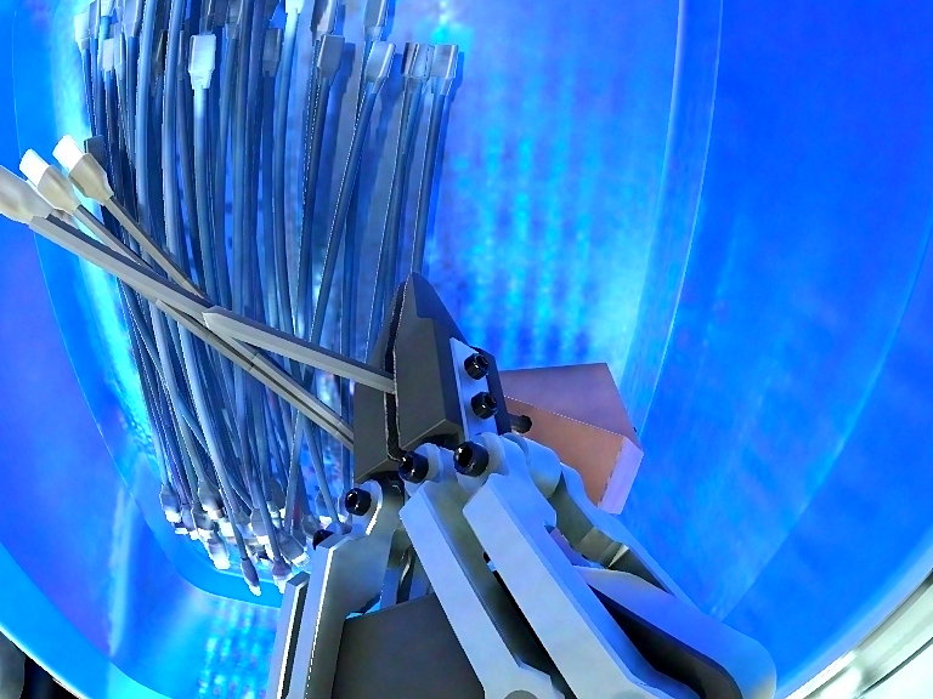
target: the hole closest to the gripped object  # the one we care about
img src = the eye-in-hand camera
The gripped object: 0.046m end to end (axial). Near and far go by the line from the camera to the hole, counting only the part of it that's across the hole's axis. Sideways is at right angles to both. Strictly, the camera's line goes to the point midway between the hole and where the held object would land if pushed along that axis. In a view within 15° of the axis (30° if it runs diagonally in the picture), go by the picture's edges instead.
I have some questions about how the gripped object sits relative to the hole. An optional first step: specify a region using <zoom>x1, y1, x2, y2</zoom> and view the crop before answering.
<zoom>450, 350, 580, 480</zoom>
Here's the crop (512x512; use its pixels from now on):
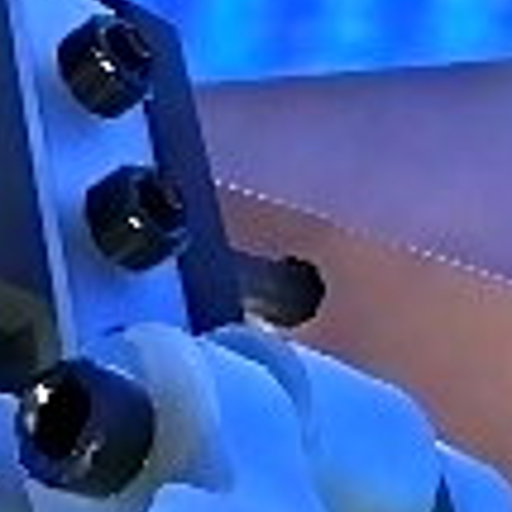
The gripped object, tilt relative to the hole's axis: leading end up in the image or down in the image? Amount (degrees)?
Can't tell exactly from this view: somewhere between 19° up and 23° down. A closer look or another angle would help.
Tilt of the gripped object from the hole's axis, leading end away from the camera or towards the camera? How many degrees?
Unclear from this view: probably between 47° towards and 4° towards. I'd look again from closer, or from another side.
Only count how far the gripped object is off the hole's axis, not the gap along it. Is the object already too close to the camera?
No
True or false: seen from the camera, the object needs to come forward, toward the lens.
True
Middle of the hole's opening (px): x=289, y=292
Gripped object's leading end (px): x=262, y=287
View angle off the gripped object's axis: 38°
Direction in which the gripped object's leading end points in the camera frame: [0.66, 0.30, 0.69]
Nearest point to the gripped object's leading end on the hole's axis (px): x=287, y=291
